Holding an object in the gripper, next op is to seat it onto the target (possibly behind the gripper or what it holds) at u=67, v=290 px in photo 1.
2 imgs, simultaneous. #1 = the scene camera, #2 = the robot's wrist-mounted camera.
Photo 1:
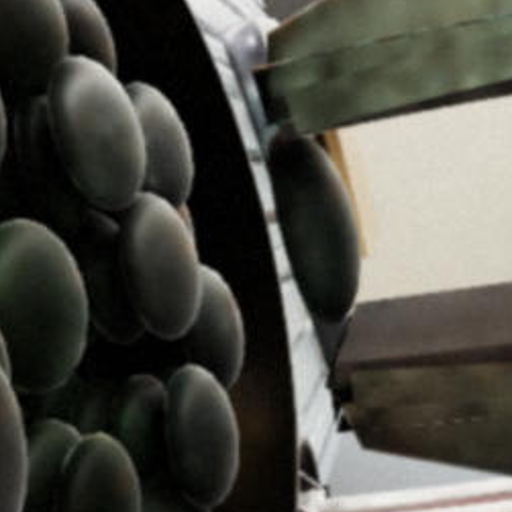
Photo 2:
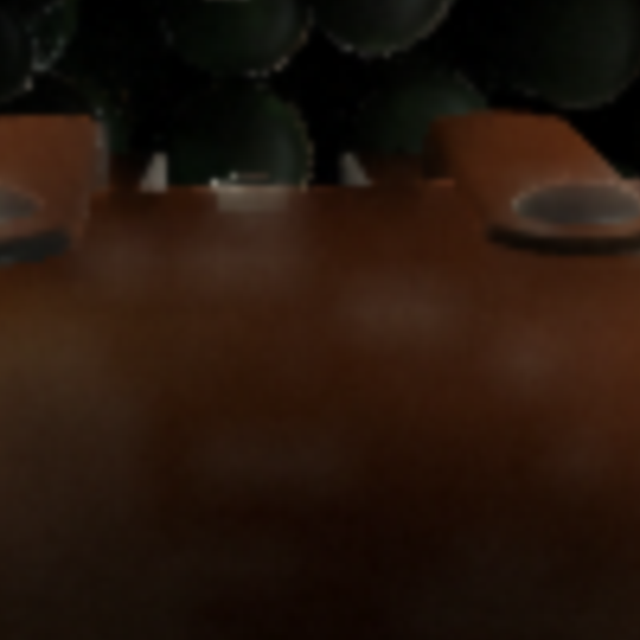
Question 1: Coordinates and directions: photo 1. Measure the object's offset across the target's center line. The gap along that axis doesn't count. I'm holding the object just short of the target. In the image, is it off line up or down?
up
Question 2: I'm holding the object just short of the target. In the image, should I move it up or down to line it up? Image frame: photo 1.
down
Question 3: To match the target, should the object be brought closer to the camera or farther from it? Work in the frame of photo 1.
Closer
